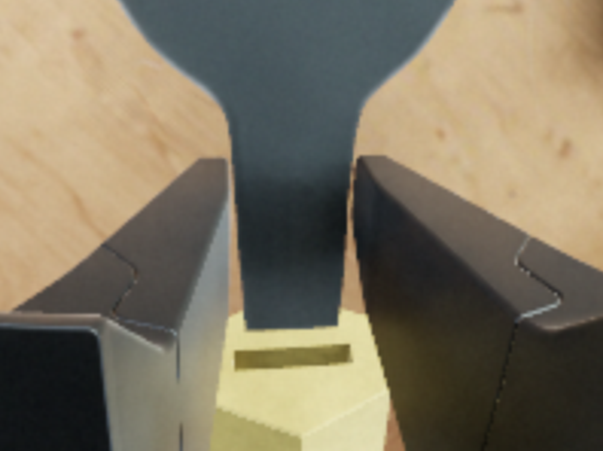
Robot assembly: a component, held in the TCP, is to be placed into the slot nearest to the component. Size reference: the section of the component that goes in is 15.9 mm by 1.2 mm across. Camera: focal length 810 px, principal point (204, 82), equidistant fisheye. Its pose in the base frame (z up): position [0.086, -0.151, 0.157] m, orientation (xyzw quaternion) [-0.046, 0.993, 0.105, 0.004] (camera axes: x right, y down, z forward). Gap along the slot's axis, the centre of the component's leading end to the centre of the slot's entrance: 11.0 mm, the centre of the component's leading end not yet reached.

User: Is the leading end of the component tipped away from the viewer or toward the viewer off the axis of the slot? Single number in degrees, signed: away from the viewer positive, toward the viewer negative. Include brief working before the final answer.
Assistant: Leading end at (291, 327)
30 mm back along its center line: (291, 150)
If it were straight, that would be at (291, 159)
The difference has a component of 8.9 px away from the viewer
At about 3.74 px/mm, that's 8.9 / 3.74 = 2.4 mm
Its rear end leans asin(2.4 / 30) = 5° that way, so its leading end points toward the viewer
Answer: -5

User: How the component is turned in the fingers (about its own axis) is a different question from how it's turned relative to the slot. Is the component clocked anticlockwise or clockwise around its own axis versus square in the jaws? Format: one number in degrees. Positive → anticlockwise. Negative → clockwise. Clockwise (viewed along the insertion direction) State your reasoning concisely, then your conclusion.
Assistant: Across its leading end, its midline runs from (244, 329) to (338, 325)
Square in the fingers, that would run from (244, 329) to (337, 324)
So it's rolled about 1° clockwise
Answer: -1

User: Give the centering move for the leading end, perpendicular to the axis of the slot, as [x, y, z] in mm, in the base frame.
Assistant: [-0.5, -1.1, -4.5]

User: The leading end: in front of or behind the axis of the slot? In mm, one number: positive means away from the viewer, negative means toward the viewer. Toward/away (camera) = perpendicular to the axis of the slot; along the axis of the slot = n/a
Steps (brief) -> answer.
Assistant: Leading end at (291, 327), slot at (293, 357)
Gap along the axis ≈ 11.0 mm
Pushed straight in, it lands at (291, 377)
Its miss has a component of 20.0 px toward the viewer
Scale that way ≈ 4.26 px/mm
Offset = 20.0 / 4.26 = 4.7 mm
Answer: -4.7

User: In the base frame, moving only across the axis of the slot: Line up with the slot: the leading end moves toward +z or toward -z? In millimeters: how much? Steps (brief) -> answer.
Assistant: Move to the right ≈ 0.3 mm, along [-0.99, -0.13, 0.08]
Move away from the viewer ≈ 4.7 mm, along [-0.05, -0.23, -0.97]
z: 0.3 × 0.08 + 4.7 × -0.97 = -4.5 mm
Answer: 4.5 mm -z

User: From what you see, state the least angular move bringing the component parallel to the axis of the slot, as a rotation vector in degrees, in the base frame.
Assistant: [-4, -1, 1]

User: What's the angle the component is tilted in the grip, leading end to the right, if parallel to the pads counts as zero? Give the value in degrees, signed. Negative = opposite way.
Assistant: 2
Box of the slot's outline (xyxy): [233, 343, 353, 370]
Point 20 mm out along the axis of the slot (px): (293, 263)
